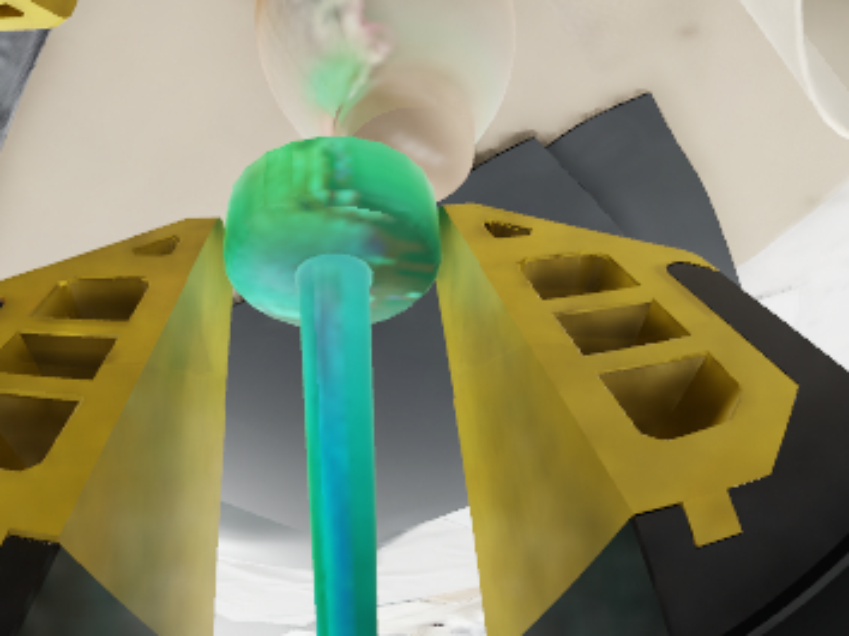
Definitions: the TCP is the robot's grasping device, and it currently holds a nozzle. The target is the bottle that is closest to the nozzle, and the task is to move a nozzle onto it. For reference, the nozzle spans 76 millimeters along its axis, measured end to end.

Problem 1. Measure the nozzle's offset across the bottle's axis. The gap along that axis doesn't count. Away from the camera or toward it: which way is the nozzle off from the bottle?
toward

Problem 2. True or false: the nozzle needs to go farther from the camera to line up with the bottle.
True

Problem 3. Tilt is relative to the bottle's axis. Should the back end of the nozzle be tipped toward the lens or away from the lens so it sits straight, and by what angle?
Toward the lens, 4.0°

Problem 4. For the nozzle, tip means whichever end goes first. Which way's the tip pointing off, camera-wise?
Toward the camera.
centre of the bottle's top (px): (409, 161)
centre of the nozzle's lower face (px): (332, 210)
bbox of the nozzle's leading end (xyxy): [228, 132, 436, 273]
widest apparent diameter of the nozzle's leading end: 208 px
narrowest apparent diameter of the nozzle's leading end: 141 px
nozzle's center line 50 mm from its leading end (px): (338, 535)
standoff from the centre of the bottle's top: 19.4 mm
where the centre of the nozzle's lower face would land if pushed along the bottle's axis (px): (330, 135)
